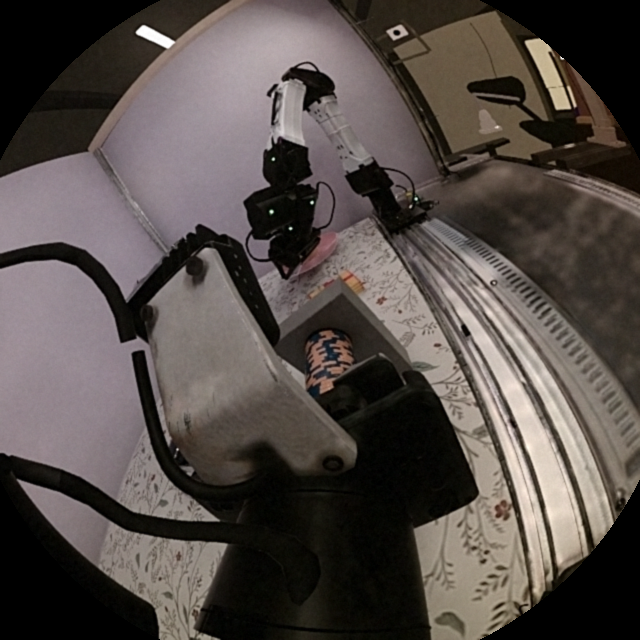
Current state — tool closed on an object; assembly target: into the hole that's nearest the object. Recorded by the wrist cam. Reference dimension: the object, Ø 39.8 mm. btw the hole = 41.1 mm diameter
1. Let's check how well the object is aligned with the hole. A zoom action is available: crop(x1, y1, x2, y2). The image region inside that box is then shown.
crop(270, 290, 390, 410)
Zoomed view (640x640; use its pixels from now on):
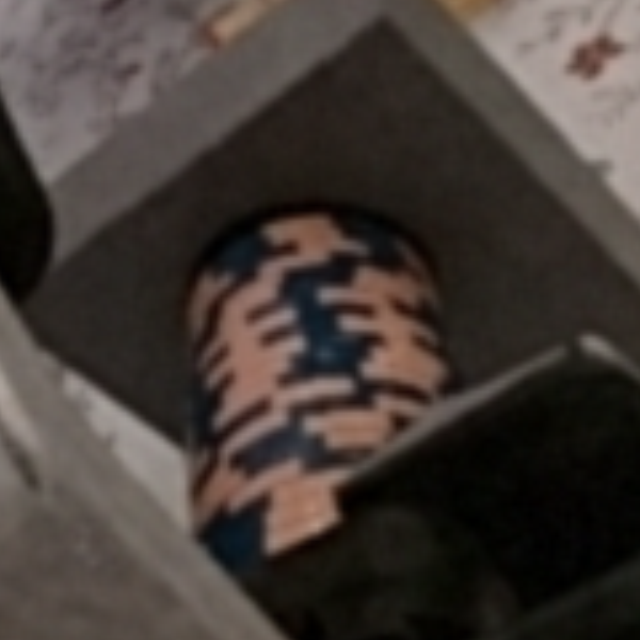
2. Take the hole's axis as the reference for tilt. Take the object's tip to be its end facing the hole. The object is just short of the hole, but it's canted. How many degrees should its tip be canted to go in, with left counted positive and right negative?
-4°
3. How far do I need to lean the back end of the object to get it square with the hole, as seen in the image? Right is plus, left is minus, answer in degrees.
-4°
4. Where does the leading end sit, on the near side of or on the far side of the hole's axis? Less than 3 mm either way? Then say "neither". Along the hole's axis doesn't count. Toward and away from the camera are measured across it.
neither
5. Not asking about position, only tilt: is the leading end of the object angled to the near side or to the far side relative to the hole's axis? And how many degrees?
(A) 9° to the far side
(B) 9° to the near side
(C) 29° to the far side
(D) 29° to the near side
A
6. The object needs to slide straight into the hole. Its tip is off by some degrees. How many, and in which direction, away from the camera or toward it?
9 degrees, away from the camera.
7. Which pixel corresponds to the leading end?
[314, 327]
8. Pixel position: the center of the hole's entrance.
[314, 303]
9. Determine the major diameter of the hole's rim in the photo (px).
257 px
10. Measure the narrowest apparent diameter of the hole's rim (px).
192 px
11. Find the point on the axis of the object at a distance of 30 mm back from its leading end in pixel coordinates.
[333, 447]
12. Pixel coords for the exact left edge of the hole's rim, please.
[185, 305]
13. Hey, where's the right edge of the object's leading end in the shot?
[439, 318]
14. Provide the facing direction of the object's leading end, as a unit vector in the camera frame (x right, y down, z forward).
[-0.06, -0.44, 0.90]
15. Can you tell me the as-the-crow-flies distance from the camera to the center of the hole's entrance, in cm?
21.0 cm
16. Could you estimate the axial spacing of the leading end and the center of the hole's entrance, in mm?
6 mm
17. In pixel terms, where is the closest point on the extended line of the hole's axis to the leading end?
[314, 328]
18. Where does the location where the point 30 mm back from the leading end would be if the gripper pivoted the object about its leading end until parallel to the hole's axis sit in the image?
[317, 472]
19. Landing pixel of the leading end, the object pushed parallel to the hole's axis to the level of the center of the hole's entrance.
[313, 302]
